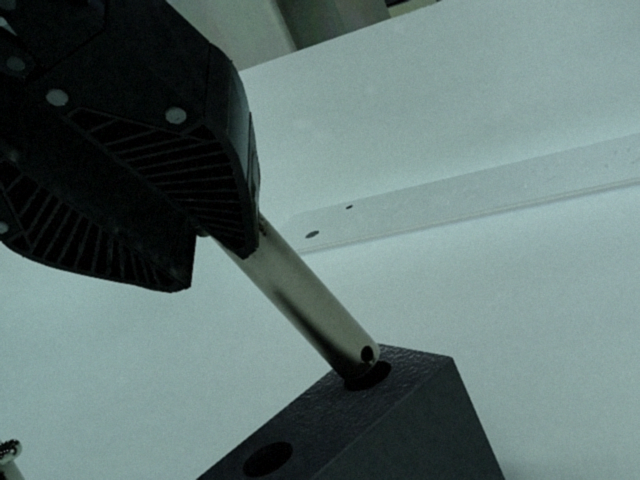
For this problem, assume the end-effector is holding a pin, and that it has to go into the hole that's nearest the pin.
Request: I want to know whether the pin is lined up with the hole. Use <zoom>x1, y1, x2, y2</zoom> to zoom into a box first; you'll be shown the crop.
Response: <zoom>230, 200, 460, 430</zoom>
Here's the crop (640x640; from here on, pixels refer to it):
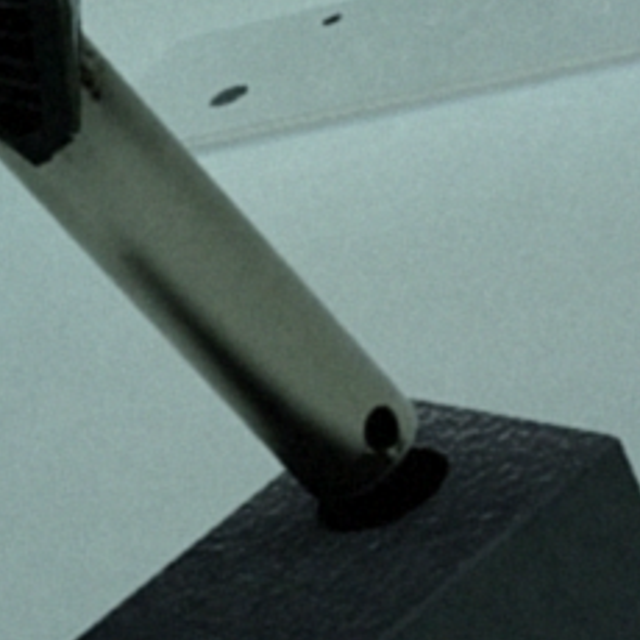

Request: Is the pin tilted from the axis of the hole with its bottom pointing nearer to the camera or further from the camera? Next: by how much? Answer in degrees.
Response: Further, 7°

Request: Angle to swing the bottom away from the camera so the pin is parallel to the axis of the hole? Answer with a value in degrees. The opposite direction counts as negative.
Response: -7

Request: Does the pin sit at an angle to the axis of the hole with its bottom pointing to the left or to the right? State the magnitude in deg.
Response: Right, 15°

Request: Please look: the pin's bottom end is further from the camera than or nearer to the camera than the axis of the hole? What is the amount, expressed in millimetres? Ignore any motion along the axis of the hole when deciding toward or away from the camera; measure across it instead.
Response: 0.0 mm
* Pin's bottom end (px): (364, 452)
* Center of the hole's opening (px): (382, 489)
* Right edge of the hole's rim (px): (447, 459)
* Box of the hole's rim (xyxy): [316, 448, 449, 532]
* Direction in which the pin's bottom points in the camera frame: [0.59, 0.69, 0.42]
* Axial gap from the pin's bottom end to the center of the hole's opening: 4.6 mm
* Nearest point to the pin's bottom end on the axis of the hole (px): (364, 452)
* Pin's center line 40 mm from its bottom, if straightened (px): (203, 109)
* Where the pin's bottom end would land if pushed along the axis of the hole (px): (382, 490)
